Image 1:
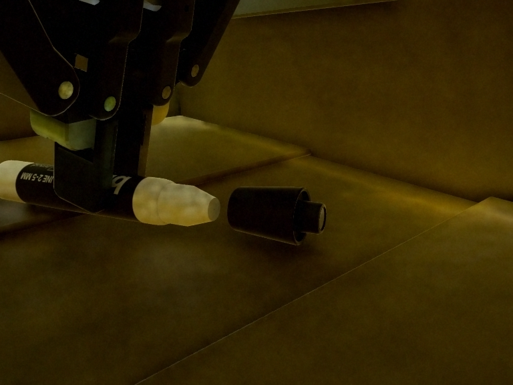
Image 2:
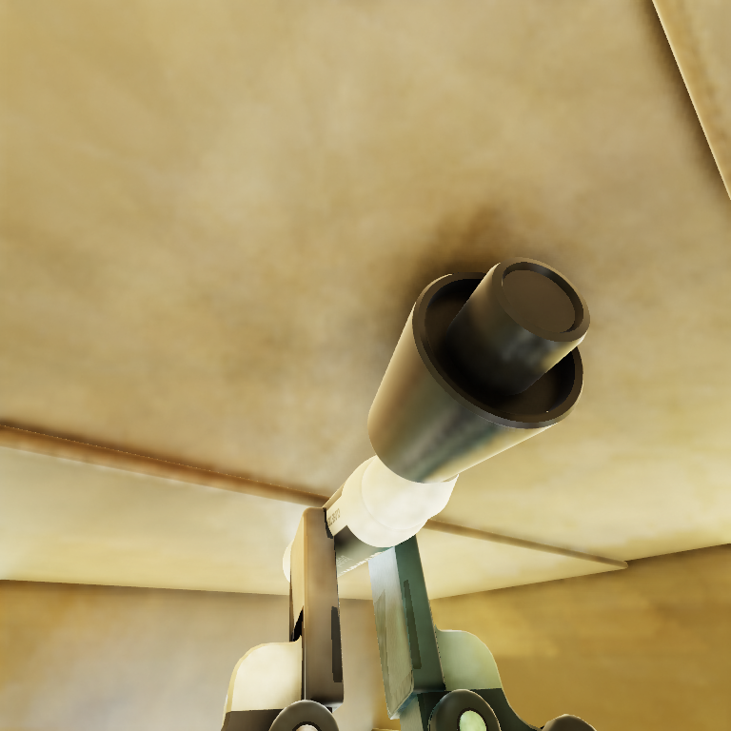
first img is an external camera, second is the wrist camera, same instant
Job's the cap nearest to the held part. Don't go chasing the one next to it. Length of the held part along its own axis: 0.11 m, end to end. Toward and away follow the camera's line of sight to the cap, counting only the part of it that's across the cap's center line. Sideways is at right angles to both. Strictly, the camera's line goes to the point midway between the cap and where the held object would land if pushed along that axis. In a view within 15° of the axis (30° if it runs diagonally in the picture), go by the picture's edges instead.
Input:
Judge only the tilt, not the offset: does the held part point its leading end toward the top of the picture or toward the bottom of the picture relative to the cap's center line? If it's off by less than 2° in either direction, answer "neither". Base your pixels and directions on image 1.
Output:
neither
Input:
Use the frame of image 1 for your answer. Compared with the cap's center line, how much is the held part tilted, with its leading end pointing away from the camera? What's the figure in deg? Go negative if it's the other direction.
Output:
-1.6
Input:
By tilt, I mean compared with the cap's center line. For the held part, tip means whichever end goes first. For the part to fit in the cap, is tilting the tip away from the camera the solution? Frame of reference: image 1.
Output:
Yes
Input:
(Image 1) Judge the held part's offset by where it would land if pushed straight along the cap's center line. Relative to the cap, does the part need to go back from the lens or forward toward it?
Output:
Back from the lens, 6 mm.
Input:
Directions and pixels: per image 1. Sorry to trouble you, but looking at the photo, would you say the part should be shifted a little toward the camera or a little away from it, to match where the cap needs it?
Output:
away
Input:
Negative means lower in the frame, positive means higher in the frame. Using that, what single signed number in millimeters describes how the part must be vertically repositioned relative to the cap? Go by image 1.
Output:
+1 mm
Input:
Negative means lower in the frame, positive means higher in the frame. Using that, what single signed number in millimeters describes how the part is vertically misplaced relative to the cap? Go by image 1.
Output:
-1 mm
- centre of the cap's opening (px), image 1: (238, 208)
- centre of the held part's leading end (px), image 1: (214, 209)
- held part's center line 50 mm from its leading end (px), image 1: (106, 193)
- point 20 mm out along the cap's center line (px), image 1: (189, 202)
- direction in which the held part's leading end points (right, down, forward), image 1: [0.89, 0.10, -0.43]
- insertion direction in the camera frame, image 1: [0.91, 0.09, -0.41]
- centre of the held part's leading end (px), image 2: (438, 457)
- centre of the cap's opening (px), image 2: (417, 431)
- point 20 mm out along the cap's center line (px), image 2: (377, 475)
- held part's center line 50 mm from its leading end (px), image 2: (352, 526)
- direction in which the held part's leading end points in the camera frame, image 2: [0.29, -0.52, -0.80]
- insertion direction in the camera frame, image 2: [0.27, -0.52, -0.81]
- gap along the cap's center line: 6 mm
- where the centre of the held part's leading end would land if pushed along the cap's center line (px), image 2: (455, 442)
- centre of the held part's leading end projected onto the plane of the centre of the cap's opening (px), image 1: (230, 211)
